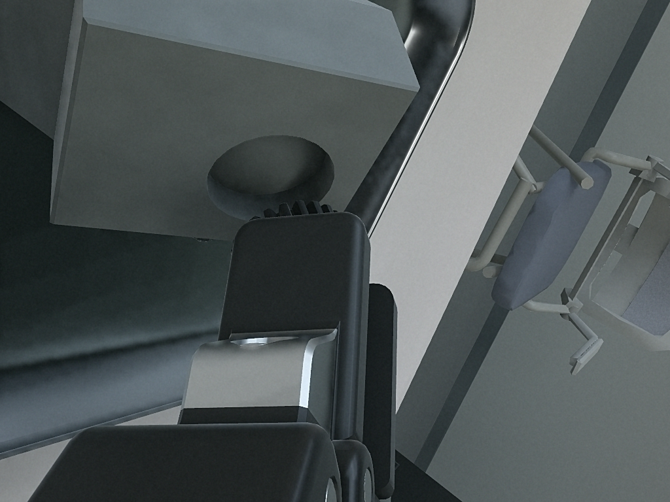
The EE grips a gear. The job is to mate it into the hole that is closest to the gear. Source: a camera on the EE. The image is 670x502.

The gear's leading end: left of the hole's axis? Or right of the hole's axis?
Right
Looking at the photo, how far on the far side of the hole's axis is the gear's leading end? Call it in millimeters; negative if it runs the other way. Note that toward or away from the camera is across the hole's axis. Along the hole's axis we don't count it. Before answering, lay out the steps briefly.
Leading end at [287, 239], hole at [271, 181]
Gap along the axis ≈ 8.7 mm
Pushed straight in, it lands at [281, 204]
Its miss has a component of 24.0 px farther from the camera
Scale that way ≈ 3.43 px/mm
Offset = 24.0 / 3.43 = 7.0 mm
Final answer: 7.0
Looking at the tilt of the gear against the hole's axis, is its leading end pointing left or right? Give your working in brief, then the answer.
Leading end at [287, 239]
10 mm back along its center line: [303, 281]
If it were straight, that would be at [296, 284]
The difference has a component of 7.3 px right
At about 5.63 px/mm, that's 7.3 / 5.63 = 1.3 mm
Its back end leans asin(1.3 / 10) = 7° that way, so its leading end points left
Final answer: Left
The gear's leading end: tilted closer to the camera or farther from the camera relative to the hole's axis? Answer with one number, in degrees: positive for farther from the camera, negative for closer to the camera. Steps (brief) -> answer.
Leading end at [287, 239]
10 mm back along its center line: [303, 281]
If it were straight, that would be at [296, 284]
The difference has a component of 0.9 px closer to the camera
At about 3.04 px/mm, that's 0.9 / 3.04 = 0.3 mm
Its back end leans asin(0.3 / 10) = 2° that way, so its leading end points farther from the camera
Final answer: 2
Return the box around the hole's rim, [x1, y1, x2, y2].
[206, 135, 334, 221]
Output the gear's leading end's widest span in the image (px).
117 px
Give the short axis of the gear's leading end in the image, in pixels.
71 px
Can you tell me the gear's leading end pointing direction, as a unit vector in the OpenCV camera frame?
[-0.31, -0.75, 0.58]
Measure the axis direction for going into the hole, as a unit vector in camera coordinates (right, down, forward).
[-0.18, -0.80, 0.57]
